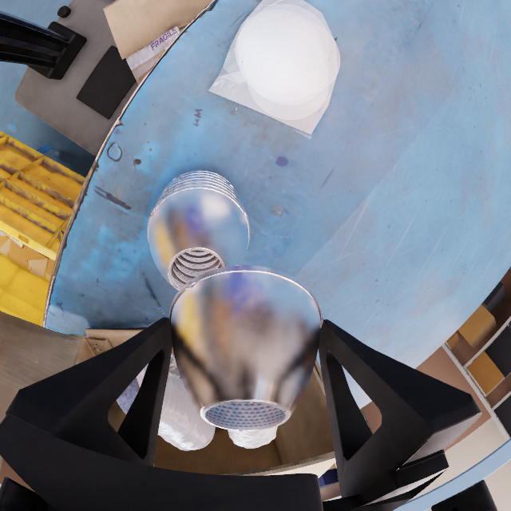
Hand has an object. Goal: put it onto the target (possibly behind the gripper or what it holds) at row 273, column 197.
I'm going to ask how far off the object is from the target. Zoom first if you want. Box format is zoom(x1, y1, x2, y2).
zoom(100, 140, 400, 440)
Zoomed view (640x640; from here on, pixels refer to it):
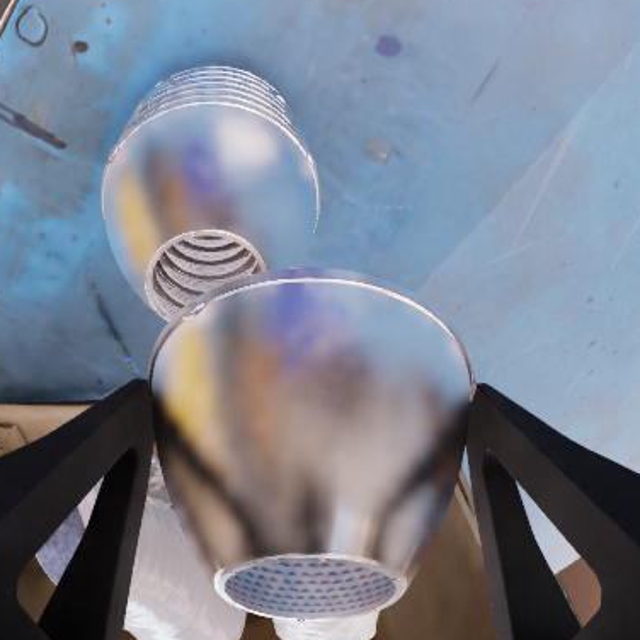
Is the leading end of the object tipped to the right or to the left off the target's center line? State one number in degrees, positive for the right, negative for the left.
9
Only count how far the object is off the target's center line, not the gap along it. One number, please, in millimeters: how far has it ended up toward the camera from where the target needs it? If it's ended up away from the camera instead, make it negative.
-11.0 mm
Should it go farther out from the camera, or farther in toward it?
Farther in toward the camera, 11.0 mm.
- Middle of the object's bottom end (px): (310, 400)
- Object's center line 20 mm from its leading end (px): (310, 476)
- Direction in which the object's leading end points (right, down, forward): [-0.02, -0.54, 0.84]
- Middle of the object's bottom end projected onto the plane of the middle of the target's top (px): (293, 312)
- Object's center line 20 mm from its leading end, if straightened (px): (326, 474)
